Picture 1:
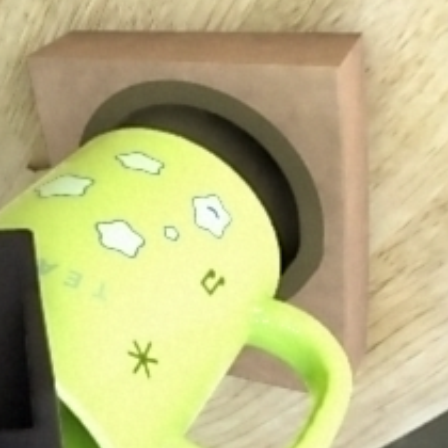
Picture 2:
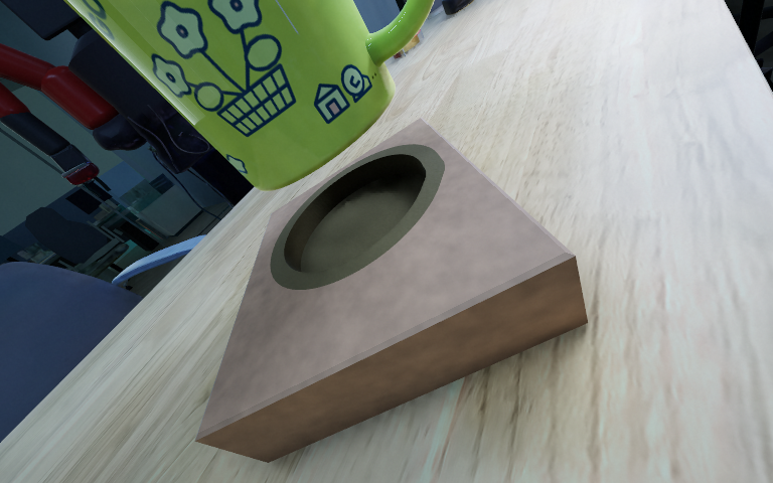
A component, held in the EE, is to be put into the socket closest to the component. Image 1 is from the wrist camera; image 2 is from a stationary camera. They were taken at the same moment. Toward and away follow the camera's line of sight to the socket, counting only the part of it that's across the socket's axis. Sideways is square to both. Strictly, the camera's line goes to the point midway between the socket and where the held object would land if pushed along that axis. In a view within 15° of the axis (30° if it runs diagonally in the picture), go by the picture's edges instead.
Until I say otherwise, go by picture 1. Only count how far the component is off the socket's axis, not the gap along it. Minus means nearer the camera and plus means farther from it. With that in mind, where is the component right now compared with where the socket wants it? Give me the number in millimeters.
-14.1 mm
